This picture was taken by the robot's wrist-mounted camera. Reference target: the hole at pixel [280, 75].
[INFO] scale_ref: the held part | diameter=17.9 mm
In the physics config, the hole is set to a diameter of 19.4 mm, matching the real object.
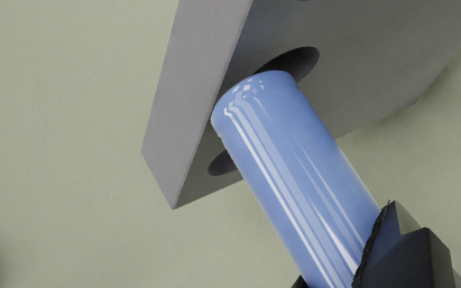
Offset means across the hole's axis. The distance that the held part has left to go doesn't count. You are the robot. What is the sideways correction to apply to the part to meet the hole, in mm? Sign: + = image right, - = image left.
+7.5 mm

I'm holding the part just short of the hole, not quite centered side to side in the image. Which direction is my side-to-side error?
Leftward.

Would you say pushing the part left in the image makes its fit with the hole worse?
Yes

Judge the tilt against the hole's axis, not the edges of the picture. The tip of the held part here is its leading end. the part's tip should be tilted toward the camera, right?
yes

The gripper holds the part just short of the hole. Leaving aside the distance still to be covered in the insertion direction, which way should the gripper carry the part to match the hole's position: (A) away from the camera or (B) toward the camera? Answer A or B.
A

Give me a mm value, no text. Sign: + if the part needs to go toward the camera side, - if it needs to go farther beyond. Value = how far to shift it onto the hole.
-12.9

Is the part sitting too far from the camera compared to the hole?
No
